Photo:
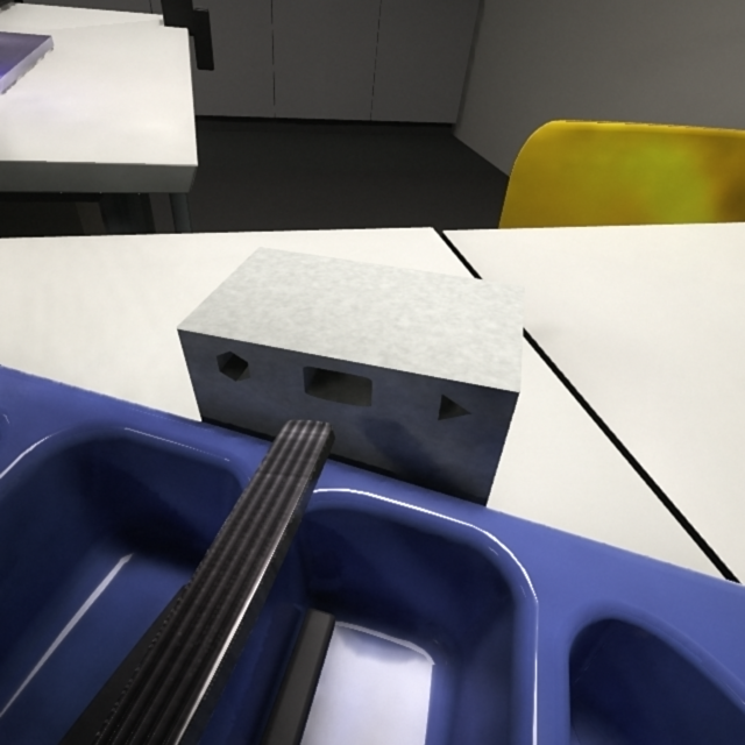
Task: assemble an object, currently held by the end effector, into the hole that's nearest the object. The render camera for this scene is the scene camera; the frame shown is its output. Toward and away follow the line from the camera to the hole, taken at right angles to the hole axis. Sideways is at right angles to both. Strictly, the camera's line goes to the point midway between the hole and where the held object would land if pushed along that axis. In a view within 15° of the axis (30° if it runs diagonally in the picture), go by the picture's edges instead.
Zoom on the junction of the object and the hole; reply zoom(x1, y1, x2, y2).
zoom(130, 260, 480, 610)
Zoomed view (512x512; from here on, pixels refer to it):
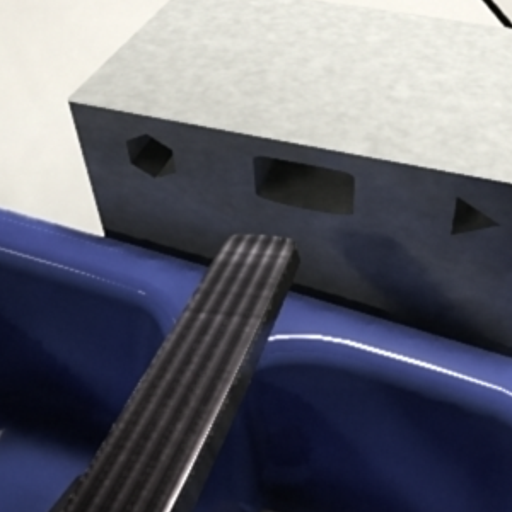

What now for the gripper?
Twist the object 11° clockwise, as seen from its back end. Then slide it straight in.

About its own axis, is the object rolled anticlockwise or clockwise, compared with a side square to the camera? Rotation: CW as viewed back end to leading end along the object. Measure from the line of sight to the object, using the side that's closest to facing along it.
anticlockwise

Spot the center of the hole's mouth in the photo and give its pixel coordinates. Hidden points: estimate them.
(303, 186)

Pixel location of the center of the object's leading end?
(266, 245)

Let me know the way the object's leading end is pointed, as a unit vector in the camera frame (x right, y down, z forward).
[0.28, -0.61, 0.74]

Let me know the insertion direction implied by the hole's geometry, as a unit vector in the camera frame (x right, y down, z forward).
[0.25, -0.61, 0.75]

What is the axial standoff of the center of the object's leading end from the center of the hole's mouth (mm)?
16.8

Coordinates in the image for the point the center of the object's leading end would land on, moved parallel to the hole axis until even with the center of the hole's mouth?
(300, 177)
